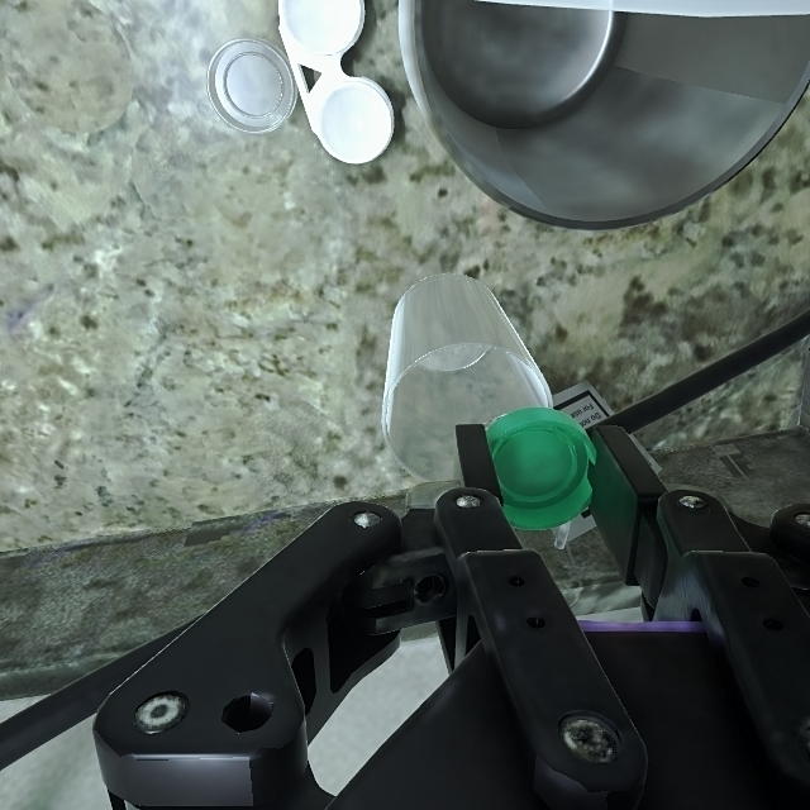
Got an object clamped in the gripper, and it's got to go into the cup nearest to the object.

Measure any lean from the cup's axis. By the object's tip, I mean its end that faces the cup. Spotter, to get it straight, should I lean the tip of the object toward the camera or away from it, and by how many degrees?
Toward the camera, 8°
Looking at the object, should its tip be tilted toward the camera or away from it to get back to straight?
toward
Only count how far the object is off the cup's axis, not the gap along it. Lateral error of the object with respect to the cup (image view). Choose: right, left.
Right
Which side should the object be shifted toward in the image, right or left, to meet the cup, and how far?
Left, 14.4 mm
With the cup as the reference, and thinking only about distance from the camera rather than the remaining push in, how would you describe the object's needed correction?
Further from the camera
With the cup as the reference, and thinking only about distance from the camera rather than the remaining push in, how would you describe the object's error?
Closer to the camera than the target
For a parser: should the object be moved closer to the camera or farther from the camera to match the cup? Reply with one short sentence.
It should be moved farther from the camera.
